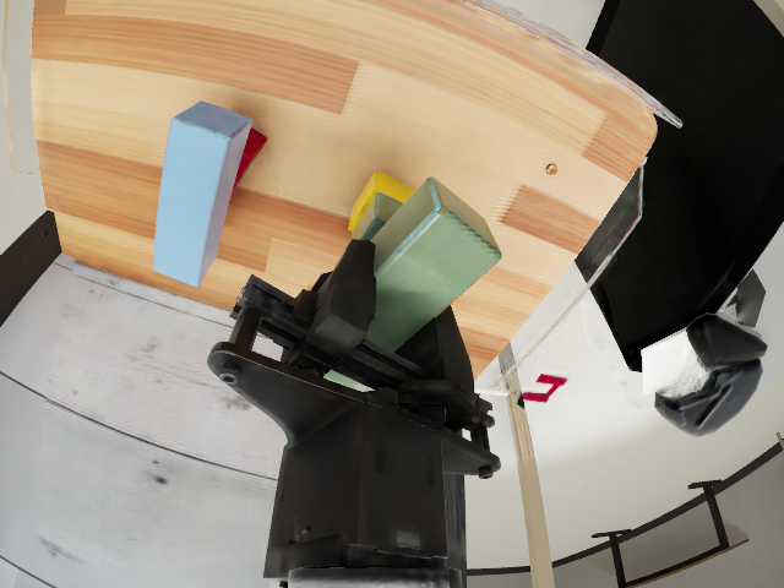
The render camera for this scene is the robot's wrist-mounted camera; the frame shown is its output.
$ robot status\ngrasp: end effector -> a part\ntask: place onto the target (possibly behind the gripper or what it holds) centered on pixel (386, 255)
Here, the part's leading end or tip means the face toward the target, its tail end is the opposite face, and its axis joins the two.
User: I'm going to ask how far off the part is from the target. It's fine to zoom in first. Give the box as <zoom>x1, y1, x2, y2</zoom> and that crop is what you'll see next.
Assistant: <zoom>290, 100, 540, 350</zoom>
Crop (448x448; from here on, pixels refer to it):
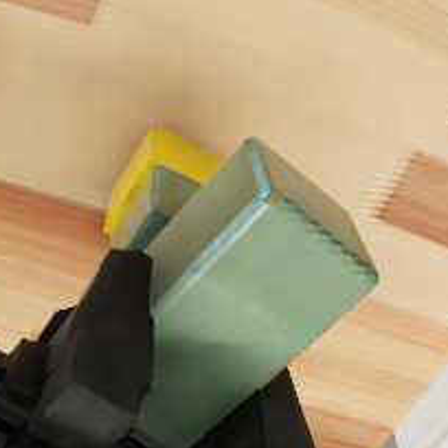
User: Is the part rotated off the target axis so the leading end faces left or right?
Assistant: left
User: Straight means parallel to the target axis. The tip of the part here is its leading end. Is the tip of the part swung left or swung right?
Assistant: It's swung left.
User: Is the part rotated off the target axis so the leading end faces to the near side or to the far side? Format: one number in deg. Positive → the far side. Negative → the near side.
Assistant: 4
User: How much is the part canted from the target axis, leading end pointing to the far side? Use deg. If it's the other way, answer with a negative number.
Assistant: 4
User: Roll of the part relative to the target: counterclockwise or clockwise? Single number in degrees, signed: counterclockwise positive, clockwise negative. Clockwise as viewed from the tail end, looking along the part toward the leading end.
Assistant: -14
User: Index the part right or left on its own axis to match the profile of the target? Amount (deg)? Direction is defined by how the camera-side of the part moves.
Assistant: left, 14°
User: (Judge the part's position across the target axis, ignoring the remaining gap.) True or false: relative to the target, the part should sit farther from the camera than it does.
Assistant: True
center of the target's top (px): (172, 277)
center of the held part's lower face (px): (172, 307)
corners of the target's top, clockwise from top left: (143, 210), (251, 256), (198, 336), (98, 298)
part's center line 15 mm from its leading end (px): (174, 346)
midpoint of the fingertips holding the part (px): (172, 329)
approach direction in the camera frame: [0.02, -0.66, 0.75]
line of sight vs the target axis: 36°
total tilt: 5°
